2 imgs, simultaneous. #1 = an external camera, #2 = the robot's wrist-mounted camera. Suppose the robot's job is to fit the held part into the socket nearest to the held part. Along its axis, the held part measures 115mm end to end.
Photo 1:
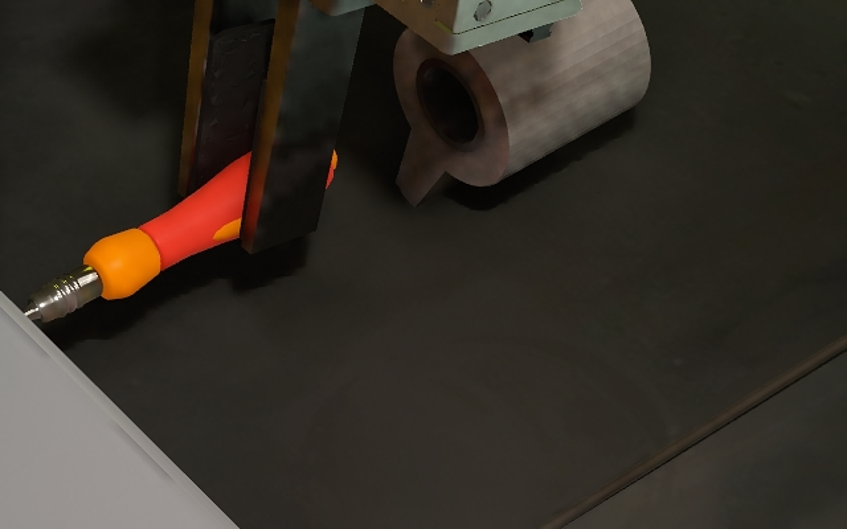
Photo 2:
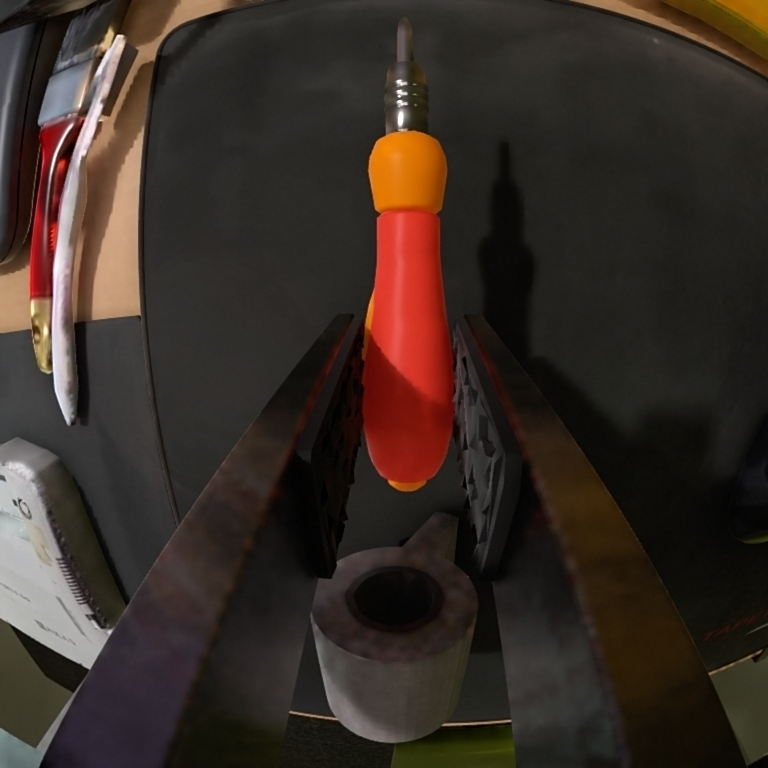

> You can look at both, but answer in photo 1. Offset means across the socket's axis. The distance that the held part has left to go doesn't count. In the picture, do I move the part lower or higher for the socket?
Move it lower in the picture.
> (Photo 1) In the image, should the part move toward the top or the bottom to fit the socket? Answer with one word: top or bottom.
bottom
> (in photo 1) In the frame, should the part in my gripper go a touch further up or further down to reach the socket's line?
down
